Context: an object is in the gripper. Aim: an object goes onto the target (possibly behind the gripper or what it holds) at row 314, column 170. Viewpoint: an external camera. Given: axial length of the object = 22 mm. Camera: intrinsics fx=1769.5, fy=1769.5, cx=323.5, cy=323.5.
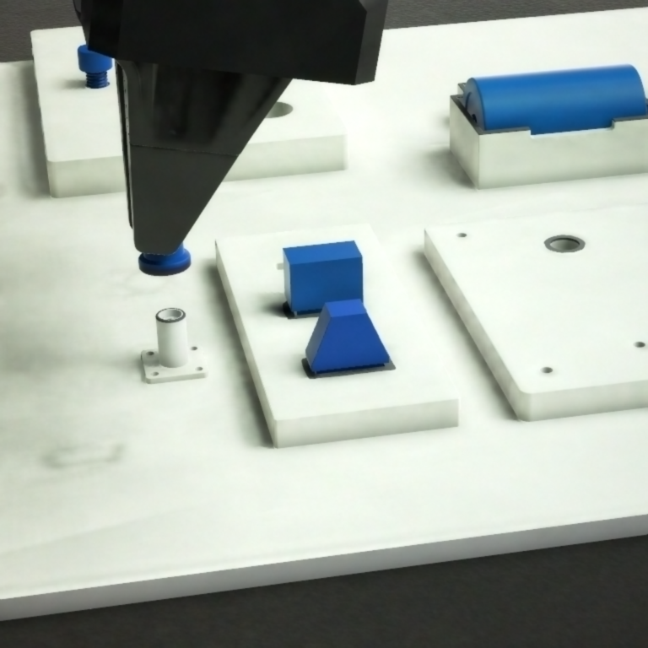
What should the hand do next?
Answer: Tilt the object's top 3 degrees toward the camera, pivoting on its lower end. Shift the object 0.6 mm away from the camera. Then slide it straight on.
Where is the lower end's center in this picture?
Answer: (165, 266)
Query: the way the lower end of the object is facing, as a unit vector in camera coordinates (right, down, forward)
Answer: [0.05, 0.91, 0.41]
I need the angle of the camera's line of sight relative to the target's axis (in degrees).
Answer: 63 degrees
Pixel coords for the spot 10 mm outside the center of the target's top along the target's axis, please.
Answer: (168, 281)
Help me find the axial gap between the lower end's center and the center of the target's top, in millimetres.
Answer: 15.0 mm
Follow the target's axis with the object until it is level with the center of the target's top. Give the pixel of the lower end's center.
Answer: (169, 315)
